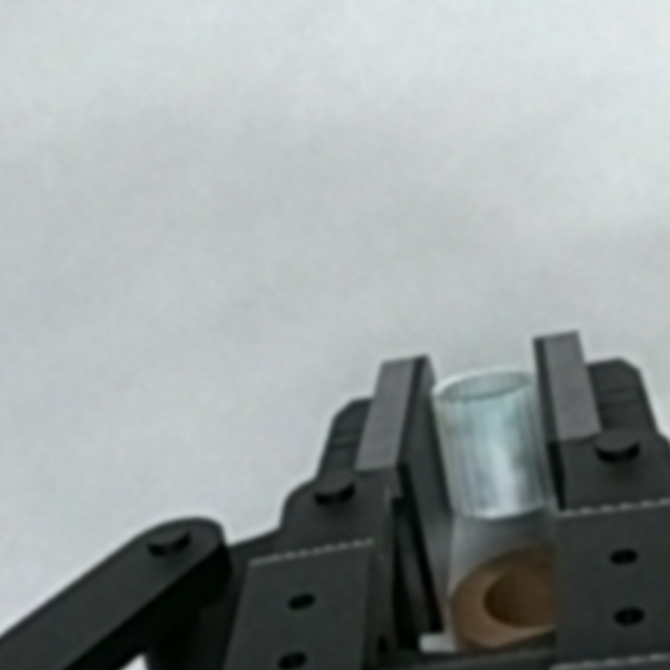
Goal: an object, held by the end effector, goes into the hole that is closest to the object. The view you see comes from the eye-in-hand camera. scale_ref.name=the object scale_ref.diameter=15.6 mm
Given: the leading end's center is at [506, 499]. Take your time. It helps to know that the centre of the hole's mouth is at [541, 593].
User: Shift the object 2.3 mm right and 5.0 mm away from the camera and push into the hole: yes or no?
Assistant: No. That move goes the wrong way. Swing the object's back end 8 deg towards the camera, pivoting on its leading end. Move the object 2.3 mm right and 5.0 mm towards the camera. Then guide it straight in.
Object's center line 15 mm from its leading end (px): [486, 393]
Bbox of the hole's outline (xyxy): [482, 561, 601, 628]
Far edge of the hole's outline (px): [535, 563]
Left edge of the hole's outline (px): [483, 604]
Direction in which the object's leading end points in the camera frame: [0.18, 0.98, -0.01]

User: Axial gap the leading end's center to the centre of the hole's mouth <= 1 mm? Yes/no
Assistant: No
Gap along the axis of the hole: 12.0 mm
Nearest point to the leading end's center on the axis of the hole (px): [526, 513]
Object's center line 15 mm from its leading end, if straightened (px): [486, 398]
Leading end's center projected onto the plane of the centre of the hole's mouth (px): [521, 577]
